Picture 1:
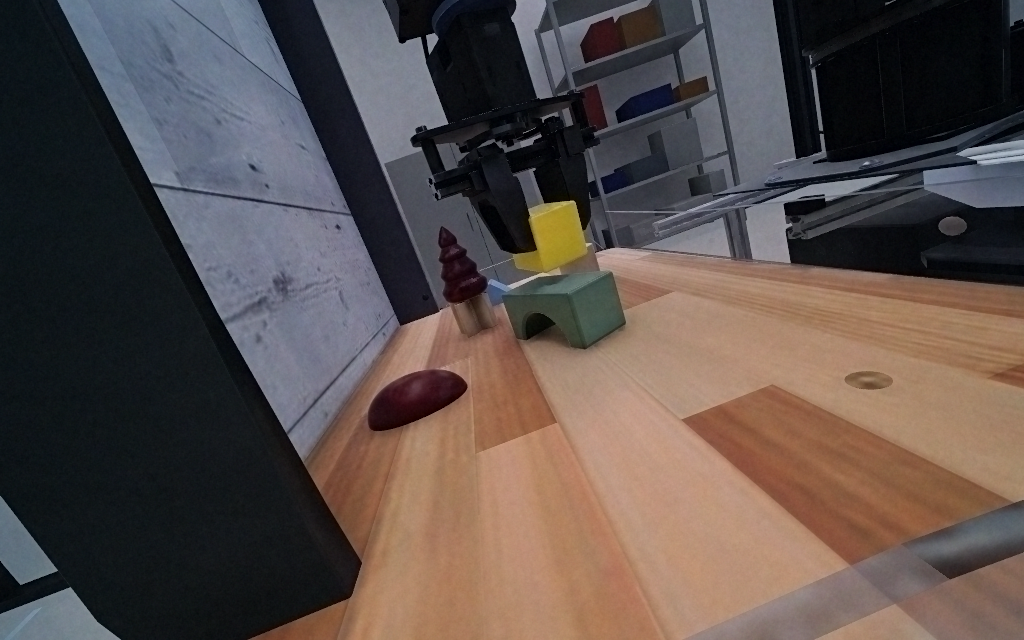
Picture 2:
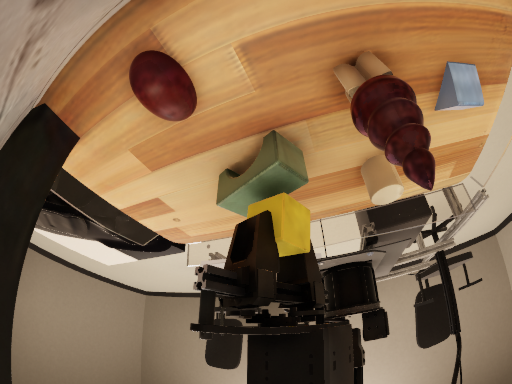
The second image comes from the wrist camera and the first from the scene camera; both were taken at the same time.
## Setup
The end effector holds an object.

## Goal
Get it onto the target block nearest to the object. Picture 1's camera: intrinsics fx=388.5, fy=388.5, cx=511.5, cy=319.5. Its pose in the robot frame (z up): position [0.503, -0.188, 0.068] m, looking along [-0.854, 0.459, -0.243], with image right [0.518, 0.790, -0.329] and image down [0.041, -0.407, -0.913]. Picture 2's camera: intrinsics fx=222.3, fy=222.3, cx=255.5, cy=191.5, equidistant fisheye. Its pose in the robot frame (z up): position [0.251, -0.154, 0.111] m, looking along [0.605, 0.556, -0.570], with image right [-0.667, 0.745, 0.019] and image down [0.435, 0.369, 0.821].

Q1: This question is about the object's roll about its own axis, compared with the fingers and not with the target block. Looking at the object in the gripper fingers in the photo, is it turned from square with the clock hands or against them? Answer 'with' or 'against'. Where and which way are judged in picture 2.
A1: with

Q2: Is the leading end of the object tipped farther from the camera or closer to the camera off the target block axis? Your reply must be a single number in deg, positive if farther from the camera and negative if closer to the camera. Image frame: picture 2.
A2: -4

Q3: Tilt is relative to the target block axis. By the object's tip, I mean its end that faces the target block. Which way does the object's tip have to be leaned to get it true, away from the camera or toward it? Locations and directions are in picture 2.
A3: Away

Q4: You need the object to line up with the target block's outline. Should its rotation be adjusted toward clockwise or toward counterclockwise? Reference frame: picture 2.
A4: It should be adjusted toward counterclockwise.

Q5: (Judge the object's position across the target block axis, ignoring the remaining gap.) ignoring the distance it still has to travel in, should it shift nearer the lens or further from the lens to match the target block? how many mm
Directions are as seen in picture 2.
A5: nearer the lens, 2 mm

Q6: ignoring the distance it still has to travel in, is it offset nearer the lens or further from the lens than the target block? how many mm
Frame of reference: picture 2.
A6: further from the lens, 2 mm

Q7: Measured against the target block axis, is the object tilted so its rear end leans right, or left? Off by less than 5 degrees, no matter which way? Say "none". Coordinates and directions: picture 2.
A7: left

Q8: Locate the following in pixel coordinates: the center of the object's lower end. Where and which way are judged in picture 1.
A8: (551, 261)

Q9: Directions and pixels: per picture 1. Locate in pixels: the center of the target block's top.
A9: (550, 282)

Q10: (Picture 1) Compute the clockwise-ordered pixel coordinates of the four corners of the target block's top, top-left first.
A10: (499, 294), (538, 276), (612, 269), (567, 292)

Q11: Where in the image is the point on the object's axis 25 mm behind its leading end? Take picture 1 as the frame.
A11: (539, 217)

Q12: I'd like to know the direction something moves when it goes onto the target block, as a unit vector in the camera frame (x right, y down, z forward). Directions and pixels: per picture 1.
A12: [0.33, 0.91, 0.24]

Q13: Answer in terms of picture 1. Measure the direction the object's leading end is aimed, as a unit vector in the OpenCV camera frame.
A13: [0.28, 0.89, 0.37]

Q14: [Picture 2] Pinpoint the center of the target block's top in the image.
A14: (259, 195)

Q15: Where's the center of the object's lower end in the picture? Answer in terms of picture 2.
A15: (279, 207)

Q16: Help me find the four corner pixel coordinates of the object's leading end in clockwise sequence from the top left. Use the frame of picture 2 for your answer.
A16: (247, 204), (284, 191), (310, 210), (276, 219)

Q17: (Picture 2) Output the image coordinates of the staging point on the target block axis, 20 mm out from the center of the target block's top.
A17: (260, 222)

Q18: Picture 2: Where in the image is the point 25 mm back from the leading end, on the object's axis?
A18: (277, 244)

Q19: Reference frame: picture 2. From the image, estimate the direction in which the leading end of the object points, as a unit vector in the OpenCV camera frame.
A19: [0.09, -0.86, 0.50]

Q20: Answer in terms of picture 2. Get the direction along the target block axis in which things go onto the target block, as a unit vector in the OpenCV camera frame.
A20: [-0.02, -0.82, 0.57]

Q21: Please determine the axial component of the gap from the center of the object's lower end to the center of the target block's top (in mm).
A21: 9 mm

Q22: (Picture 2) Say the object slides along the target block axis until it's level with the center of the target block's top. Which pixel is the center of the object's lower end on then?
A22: (278, 195)

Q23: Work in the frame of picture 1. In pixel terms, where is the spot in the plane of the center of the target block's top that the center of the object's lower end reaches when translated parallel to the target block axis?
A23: (556, 276)
